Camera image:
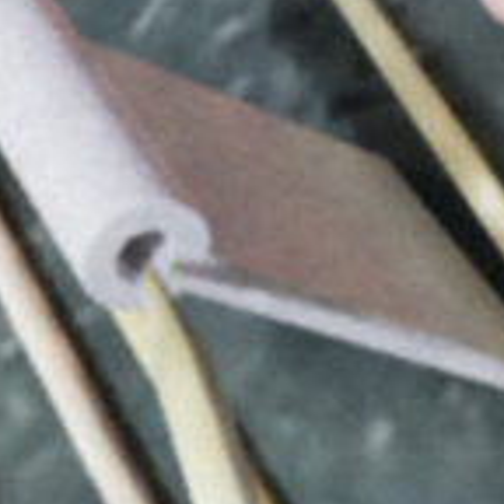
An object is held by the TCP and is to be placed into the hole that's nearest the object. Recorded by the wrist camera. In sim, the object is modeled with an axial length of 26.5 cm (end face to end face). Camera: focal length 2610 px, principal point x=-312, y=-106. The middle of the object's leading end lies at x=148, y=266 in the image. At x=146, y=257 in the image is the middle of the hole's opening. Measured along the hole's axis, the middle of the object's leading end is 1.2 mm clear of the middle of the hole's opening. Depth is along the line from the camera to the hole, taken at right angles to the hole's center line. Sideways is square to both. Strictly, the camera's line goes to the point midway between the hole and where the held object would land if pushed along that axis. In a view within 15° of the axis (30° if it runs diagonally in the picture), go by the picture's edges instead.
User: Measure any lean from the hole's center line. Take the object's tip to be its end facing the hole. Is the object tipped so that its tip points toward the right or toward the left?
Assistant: Its tip points toward the right.

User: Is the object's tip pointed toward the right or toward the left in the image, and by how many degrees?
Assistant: Toward the right, 7°

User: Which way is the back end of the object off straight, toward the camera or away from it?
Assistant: Toward the camera, by 14°.

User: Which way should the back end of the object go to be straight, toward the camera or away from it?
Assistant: Away from the camera, by 14°.
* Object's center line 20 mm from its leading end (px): x=192, y=397
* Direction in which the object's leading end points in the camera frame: [-0.01, -0.37, 0.93]
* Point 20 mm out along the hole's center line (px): x=245, y=411
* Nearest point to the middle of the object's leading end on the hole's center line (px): x=151, y=265
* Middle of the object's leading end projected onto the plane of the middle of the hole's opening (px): x=142, y=258
